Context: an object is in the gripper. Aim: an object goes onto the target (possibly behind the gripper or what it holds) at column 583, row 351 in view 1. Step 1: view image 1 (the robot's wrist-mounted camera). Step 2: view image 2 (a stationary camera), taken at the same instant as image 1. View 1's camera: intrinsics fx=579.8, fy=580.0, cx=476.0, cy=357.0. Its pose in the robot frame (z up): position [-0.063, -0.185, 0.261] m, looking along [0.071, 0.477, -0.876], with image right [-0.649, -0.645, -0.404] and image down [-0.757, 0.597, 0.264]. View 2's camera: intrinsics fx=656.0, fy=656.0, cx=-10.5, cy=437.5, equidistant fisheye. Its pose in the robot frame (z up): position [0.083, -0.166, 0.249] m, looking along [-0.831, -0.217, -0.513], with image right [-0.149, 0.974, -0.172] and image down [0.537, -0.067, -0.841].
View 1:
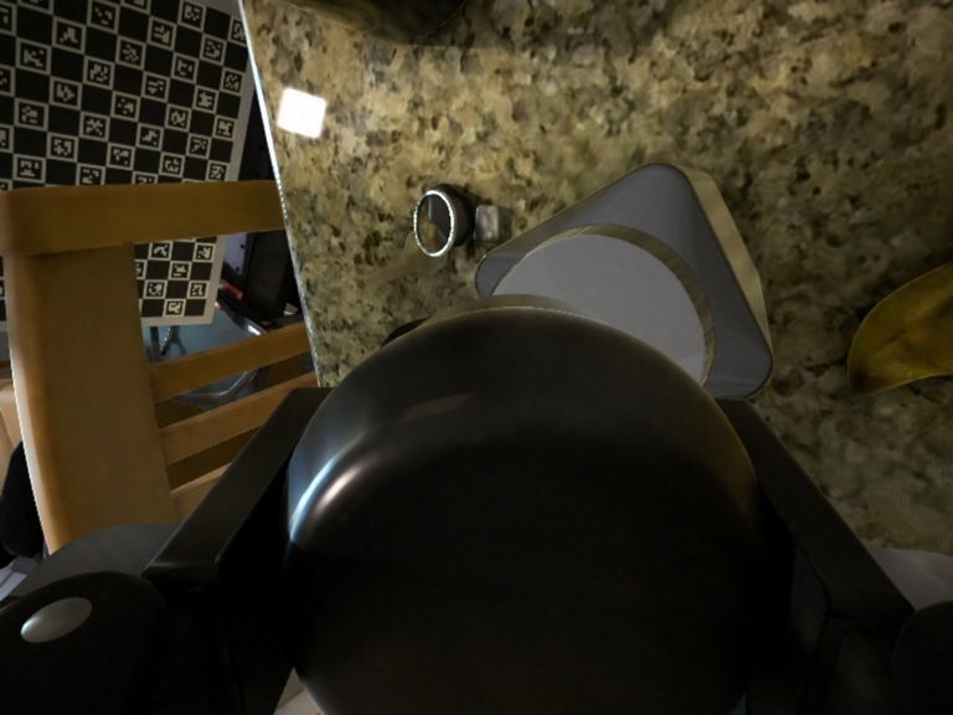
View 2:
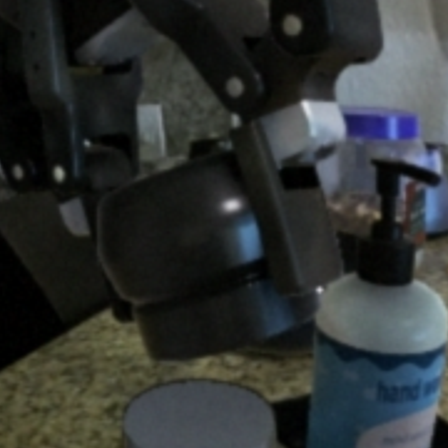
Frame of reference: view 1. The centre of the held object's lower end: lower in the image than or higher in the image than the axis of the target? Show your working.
Leading end at [514, 440], target at [583, 351]
Gap along the axis ≈ 22.5 mm
Pushed straight on, it lands at [554, 395]
Its miss has a component of 47.7 px down in the image
Scale that way ≈ 5.06 px/mm
Offset = 47.7 / 5.06 = 9.4 mm
So: lower

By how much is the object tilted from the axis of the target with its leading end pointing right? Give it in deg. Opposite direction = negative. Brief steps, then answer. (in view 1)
Leading end at [514, 440]
30 mm back along its center line: [514, 555]
If it were straight, that would be at [421, 544]
The difference has a component of 88.5 px right
At about 8.52 px/mm, that's 88.5 / 8.52 = 10.4 mm
Its tail end leans asin(10.4 / 30) = 20° that way, so its leading end points left
So: -20

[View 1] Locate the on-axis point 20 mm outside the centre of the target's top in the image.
[552, 384]

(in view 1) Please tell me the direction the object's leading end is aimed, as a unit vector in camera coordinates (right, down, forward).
[0.06, -0.28, 0.96]

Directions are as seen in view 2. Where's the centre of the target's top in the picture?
[198, 414]

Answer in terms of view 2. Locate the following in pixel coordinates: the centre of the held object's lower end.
[234, 329]

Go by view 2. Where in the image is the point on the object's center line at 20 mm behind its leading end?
[209, 254]

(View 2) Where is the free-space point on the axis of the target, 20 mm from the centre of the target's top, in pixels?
[197, 345]

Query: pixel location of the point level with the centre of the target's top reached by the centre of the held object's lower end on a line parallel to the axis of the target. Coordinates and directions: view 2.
[234, 406]
